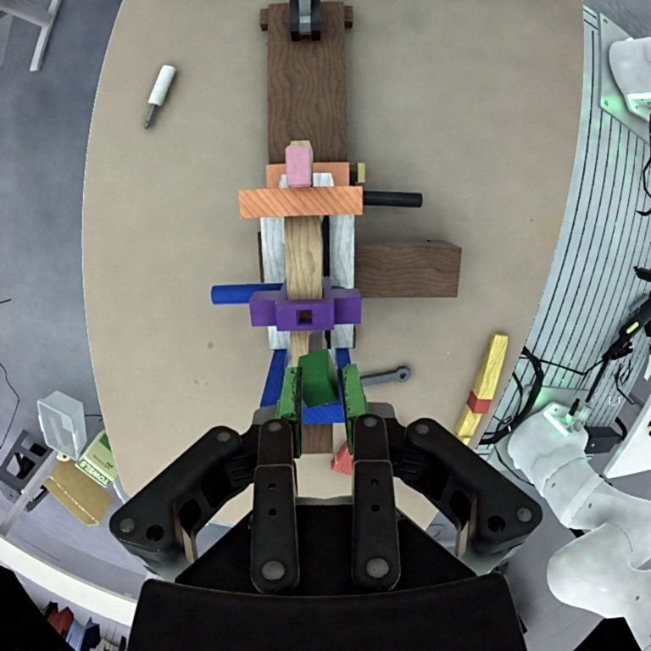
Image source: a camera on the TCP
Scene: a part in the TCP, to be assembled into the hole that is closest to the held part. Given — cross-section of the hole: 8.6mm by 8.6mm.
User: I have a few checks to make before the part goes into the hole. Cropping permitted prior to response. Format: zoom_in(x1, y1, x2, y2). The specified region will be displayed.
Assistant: zoom_in(260, 290, 360, 390)
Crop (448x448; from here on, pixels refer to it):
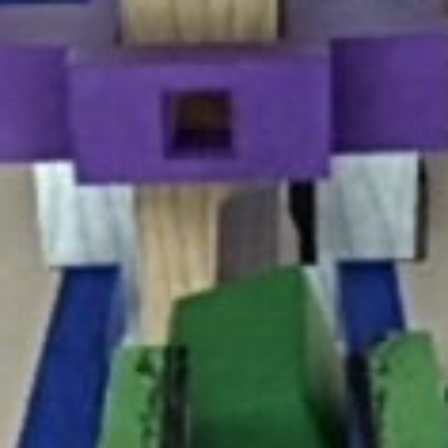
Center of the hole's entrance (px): (199, 123)
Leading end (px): (258, 200)
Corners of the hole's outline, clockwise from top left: (163, 92), (232, 90), (234, 154), (167, 155)
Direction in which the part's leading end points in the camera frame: [-0.02, -0.50, 0.87]
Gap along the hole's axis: 16.1 mm
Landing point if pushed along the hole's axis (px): (258, 152)
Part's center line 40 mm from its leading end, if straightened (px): (257, 356)
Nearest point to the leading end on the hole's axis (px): (194, 168)
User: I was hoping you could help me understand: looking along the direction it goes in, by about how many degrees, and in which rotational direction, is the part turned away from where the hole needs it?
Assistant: 19° counterclockwise
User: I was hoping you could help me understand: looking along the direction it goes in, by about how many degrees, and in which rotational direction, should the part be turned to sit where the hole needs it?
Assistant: 19° clockwise
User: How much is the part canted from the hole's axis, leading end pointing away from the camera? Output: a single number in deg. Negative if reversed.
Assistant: -7
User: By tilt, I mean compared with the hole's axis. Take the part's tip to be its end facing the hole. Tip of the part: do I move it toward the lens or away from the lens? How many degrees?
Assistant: Away from the lens, 7°
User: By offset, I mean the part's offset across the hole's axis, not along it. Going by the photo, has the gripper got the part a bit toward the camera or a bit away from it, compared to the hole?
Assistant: A bit away from the camera, 3.8 mm.
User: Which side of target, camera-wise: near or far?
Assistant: Far.
